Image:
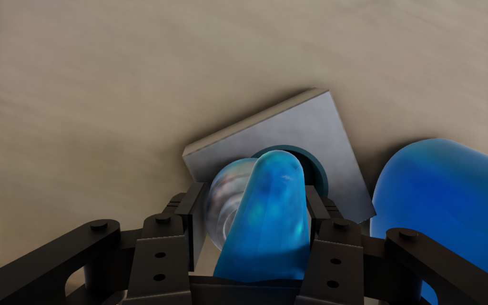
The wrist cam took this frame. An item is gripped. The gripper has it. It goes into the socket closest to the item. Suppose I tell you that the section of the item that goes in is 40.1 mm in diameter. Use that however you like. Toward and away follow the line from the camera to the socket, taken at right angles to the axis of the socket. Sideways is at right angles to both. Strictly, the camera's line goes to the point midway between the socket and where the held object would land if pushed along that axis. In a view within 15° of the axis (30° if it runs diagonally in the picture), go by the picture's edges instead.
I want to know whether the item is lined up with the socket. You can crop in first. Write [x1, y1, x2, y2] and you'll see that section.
[120, 65, 360, 305]
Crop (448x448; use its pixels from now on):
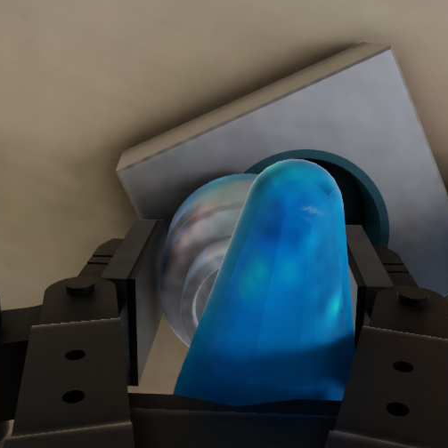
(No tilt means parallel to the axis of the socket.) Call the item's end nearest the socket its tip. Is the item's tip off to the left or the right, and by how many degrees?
The right, 7°
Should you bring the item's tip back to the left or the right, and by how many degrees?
The left, 7°
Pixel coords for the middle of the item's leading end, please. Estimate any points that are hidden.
(247, 251)
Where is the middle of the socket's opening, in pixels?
(301, 237)
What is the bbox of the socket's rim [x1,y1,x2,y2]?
[221, 158, 380, 311]
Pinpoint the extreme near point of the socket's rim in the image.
(270, 166)
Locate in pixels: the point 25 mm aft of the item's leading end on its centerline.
(245, 295)
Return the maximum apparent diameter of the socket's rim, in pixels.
161
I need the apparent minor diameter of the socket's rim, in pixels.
150
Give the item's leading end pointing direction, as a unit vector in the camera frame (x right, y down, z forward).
[0.04, -0.24, 0.97]
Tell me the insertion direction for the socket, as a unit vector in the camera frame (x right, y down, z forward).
[-0.09, -0.22, 0.97]
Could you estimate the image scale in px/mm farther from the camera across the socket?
3.7
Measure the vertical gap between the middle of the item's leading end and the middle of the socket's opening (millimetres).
5
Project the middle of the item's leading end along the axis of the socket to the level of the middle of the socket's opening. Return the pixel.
(244, 244)
